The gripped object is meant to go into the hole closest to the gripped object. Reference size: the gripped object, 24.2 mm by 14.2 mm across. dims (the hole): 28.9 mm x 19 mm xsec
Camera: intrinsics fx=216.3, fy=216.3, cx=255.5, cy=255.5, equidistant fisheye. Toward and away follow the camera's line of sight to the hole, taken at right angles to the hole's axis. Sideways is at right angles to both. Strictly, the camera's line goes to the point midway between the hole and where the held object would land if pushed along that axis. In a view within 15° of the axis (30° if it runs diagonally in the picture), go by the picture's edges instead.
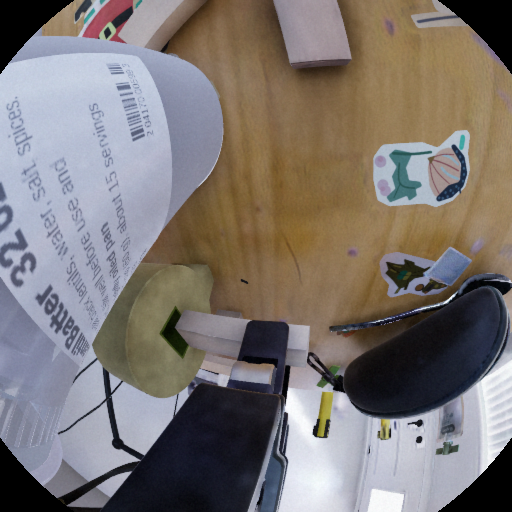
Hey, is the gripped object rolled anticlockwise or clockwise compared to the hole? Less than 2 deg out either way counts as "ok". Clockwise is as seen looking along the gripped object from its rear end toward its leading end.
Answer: ok
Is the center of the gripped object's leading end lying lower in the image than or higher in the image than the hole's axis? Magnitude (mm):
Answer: higher, 4.5 mm
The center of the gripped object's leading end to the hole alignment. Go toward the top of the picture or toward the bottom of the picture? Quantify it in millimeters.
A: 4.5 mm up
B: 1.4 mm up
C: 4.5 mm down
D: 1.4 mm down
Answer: C
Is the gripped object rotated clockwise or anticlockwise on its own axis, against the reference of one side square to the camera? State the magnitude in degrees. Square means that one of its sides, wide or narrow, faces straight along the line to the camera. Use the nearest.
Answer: clockwise, 27 deg
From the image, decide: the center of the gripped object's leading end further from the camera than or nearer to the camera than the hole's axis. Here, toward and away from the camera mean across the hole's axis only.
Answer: further
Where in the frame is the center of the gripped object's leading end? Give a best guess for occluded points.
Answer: (187, 328)
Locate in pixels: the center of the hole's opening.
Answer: (178, 333)
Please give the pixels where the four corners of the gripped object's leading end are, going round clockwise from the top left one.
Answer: (184, 309), (198, 330), (190, 346), (174, 327)
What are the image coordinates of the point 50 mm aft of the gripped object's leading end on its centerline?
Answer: (261, 342)
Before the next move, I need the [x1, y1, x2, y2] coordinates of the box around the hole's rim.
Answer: [161, 308, 193, 356]
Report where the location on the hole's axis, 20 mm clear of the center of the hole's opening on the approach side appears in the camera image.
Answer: (205, 340)
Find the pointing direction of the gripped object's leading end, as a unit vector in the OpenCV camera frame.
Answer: [-0.95, -0.03, 0.30]
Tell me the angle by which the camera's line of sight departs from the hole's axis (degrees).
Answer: 55 deg
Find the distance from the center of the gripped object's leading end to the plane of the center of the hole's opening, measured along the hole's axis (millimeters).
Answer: 3.0 mm
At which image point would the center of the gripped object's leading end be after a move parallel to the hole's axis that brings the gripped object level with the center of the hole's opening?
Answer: (183, 328)
